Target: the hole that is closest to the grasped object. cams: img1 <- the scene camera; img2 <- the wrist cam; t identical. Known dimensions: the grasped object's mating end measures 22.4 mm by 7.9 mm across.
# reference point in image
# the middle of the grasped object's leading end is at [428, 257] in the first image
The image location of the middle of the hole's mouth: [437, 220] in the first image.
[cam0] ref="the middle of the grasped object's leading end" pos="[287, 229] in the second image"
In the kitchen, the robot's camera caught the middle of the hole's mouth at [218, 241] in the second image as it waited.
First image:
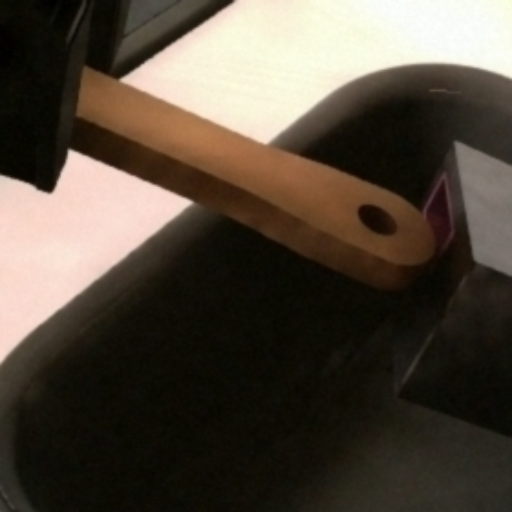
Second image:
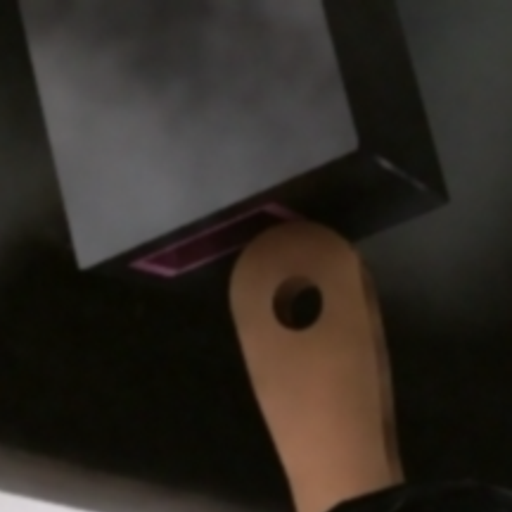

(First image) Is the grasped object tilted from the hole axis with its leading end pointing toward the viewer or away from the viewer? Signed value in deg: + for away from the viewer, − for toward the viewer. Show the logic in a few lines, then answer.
If it were straight, the grasped object would be seen about 74° from end-on
It's seen about 74° from end-on
Its back end leans 74 - 74 = 0°
Answer: 0
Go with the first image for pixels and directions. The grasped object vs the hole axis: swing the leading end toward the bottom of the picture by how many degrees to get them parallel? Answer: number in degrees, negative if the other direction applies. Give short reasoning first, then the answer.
Leading end at [428, 257]
50 mm back along its center line: [198, 160]
If it were straight, that would be at [196, 164]
The difference has a component of 4.7 px toward the top of the picture
At about 5.2 px/mm, that's 4.7 / 5.2 = 0.9 mm
Its back end leans asin(0.9 / 50) = 1° that way, so its leading end points toward the bottom of the picture
Answer: -1
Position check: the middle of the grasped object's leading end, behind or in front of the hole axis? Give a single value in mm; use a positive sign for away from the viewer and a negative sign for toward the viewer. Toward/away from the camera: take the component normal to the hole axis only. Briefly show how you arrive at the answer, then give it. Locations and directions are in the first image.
The first image: leading end at [428, 257], hole at [437, 220]
The second image: leading end at [287, 229], hole at [218, 241]
Let g be the gap along the axis, d the offset away from the first image's camera, and s the offset downward in the first image
s ≈ 8.0 mm
In the first image it looks -1.1 mm out along the axis: 0.96 g + 0.27 d = -1.1
In the second image it looks 11.2 mm across the axis (right is positive): -0.54 d + 0.84 s = 11.2
Solving: g = 1.2 mm, d = -8.3 mm
Answer: -8.3
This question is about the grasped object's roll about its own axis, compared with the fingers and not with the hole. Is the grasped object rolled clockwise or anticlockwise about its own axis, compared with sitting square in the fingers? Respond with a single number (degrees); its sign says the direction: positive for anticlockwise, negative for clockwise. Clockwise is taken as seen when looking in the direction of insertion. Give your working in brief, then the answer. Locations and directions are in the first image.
Across its leading end, its midline runs from [419, 270] to [437, 245]
Square in the fingers, that would run from [419, 267] to [436, 248]
So it's rolled about 13° anticlockwise
Answer: +13
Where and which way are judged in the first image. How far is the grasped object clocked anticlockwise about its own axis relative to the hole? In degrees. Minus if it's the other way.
-10
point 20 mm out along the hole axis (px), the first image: [352, 185]
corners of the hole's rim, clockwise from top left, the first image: [444, 177], [451, 231], [431, 266], [425, 211]
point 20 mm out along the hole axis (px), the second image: [246, 357]
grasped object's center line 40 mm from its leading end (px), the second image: [344, 465]
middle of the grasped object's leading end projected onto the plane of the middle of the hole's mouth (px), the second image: [285, 222]
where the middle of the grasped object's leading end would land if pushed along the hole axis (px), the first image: [433, 260]
